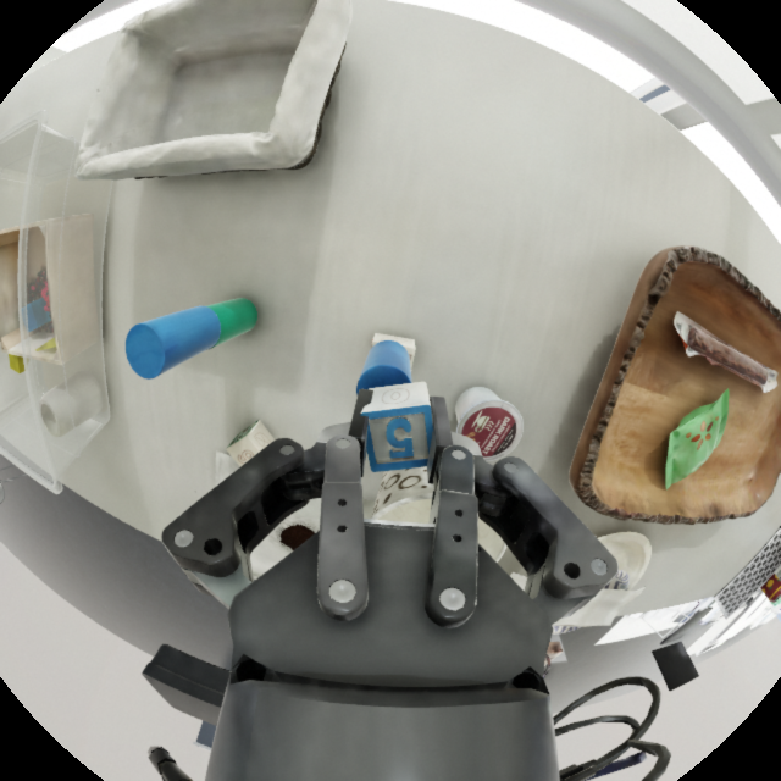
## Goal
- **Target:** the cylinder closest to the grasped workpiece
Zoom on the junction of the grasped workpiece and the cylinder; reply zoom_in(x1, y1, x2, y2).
zoom_in(330, 340, 460, 470)
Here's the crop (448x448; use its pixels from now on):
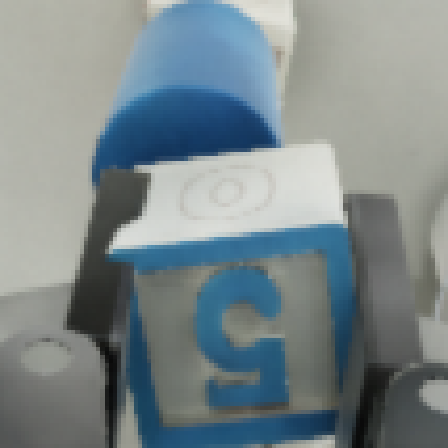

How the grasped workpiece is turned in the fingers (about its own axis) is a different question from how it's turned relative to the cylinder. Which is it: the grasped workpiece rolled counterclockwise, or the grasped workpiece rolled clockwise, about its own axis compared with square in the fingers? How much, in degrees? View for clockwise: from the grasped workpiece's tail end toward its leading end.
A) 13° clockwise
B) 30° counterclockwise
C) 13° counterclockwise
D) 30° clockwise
C

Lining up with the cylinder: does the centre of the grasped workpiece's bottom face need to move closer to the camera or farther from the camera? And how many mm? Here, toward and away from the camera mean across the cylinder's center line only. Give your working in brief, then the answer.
Leading end at (242, 249), cylinder at (188, 178)
Gap along the axis ≈ 7.1 mm
Pushed straight on, it lands at (242, 229)
Its miss has a component of 47.5 px farther from the camera
Scale that way ≈ 6.18 px/mm
Offset = 47.5 / 6.18 = 7.7 mm
=> Closer, 7.7 mm
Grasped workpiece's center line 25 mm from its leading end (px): (242, 332)
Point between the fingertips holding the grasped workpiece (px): (242, 239)
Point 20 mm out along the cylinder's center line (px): (181, 233)
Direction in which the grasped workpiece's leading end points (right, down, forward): [0.03, -0.36, 0.93]
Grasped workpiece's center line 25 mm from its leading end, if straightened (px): (242, 332)
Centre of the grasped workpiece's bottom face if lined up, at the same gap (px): (186, 196)
